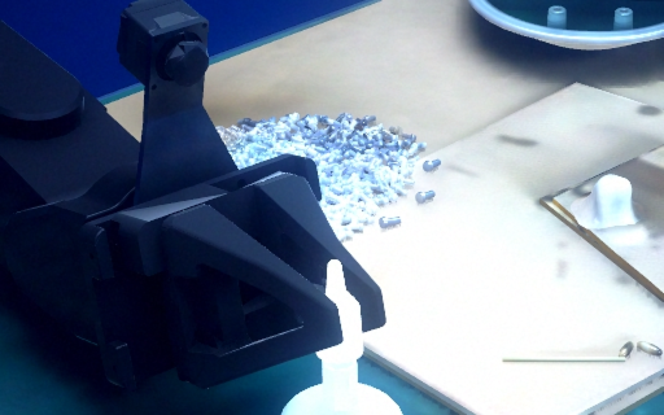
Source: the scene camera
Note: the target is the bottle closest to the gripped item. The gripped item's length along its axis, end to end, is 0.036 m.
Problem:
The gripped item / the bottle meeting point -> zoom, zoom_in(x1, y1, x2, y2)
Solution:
zoom_in(240, 190, 420, 370)
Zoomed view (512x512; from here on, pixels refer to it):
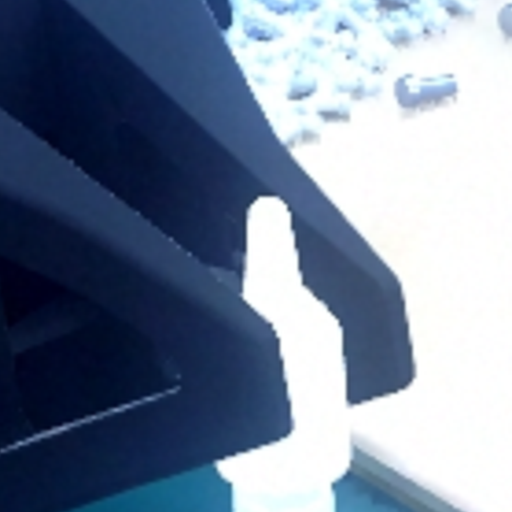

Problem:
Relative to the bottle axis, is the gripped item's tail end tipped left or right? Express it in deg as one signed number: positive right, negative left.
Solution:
0

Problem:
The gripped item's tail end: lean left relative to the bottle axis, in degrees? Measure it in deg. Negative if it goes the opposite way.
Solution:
0

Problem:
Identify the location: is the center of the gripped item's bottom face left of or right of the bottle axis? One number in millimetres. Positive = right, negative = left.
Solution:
0

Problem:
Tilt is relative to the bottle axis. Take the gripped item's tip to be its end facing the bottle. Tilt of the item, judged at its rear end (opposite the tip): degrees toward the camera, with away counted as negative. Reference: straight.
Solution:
-2°

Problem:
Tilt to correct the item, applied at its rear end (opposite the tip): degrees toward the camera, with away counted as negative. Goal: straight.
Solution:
2°
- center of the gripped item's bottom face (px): (283, 458)
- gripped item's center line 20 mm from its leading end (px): (279, 319)
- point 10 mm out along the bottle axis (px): (282, 421)
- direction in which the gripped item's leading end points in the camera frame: [0.02, 0.89, 0.45]
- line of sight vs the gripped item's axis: 59°
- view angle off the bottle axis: 57°

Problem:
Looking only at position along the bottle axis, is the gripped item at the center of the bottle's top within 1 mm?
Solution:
no
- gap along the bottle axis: 4 mm
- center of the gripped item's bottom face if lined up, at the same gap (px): (283, 459)
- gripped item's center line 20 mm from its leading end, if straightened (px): (280, 322)
